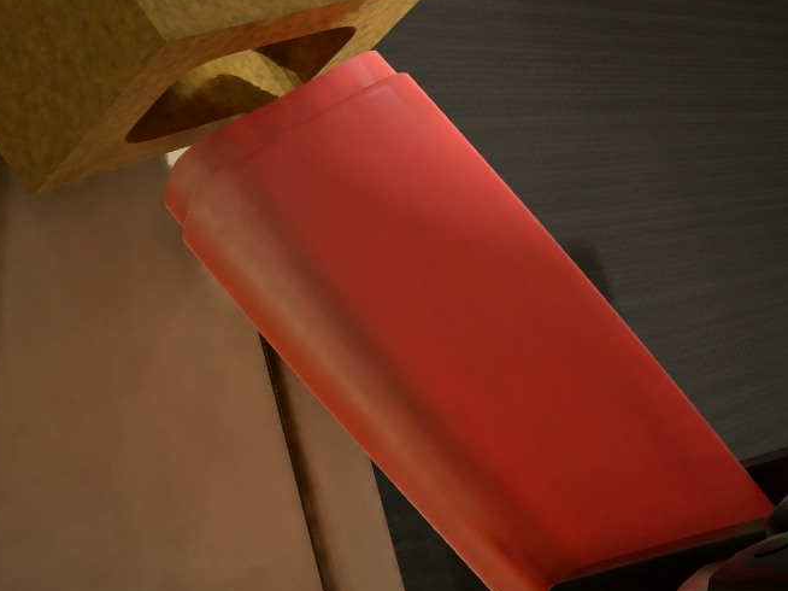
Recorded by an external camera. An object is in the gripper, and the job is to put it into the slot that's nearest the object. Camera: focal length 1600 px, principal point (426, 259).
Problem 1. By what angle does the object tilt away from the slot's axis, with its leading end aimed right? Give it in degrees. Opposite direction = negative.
-5

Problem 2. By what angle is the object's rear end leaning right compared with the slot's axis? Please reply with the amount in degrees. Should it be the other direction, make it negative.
+5

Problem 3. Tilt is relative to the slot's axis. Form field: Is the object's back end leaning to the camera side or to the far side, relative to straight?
The back end leans 7° to the camera side.

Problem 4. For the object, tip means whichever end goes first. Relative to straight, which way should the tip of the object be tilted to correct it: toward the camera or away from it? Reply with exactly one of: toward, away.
toward

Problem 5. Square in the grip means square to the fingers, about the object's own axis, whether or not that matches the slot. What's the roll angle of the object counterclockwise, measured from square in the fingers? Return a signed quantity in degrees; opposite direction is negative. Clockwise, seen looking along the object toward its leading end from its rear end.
+19

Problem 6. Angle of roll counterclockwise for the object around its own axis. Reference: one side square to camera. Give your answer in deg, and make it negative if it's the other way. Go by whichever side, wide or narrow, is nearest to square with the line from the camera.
-30

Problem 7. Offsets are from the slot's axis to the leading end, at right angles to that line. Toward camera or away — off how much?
2.1 mm away from the camera.

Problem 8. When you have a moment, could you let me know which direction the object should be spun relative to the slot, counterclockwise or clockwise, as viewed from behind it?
Clockwise

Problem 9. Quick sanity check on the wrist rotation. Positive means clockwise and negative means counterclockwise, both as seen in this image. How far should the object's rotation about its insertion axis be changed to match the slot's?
25°

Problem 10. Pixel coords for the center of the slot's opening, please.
(246, 82)

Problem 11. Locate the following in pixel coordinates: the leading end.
(272, 126)

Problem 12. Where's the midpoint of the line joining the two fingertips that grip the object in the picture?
(668, 587)

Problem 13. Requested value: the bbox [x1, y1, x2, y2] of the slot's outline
[128, 26, 354, 143]

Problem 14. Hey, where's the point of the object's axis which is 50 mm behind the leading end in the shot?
(475, 360)

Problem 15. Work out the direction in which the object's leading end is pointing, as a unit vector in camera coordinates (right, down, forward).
[-0.64, -0.73, 0.24]

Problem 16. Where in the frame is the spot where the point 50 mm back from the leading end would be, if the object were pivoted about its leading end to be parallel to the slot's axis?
(454, 382)

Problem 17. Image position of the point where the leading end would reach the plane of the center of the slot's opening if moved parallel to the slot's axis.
(245, 88)
